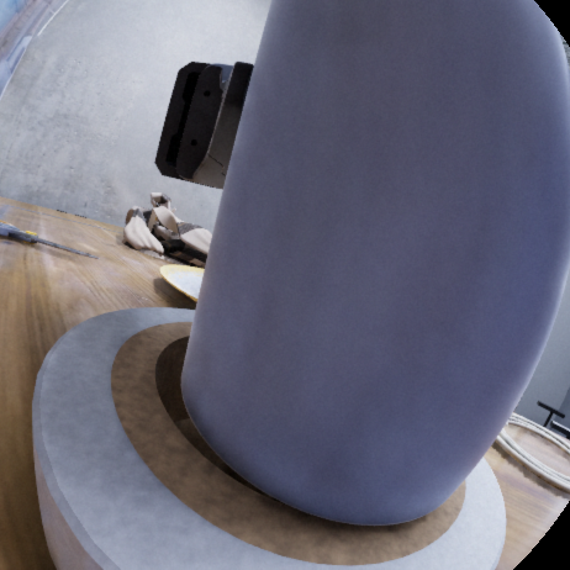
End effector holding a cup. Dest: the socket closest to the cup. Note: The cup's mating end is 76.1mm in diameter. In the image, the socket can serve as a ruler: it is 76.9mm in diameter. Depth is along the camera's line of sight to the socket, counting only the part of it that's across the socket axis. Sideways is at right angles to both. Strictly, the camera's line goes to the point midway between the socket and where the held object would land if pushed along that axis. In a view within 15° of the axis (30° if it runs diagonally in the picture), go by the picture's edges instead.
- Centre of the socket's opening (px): (307, 397)
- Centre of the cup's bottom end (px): (328, 409)
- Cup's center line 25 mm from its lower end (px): (370, 312)
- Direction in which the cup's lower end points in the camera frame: [-0.29, 0.95, 0.12]
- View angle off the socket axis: 66°
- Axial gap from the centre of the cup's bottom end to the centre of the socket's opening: 0.001 m
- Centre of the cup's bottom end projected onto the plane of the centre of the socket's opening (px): (326, 413)
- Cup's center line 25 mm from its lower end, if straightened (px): (373, 313)
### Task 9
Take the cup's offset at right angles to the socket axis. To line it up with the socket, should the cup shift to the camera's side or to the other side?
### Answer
the other side
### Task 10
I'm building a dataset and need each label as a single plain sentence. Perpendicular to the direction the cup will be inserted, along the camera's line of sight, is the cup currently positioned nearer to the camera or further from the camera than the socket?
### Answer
It is positioned nearer to the camera.
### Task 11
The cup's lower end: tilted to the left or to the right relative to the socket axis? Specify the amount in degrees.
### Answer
Right, 1°
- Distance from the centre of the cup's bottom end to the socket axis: 0.007 m
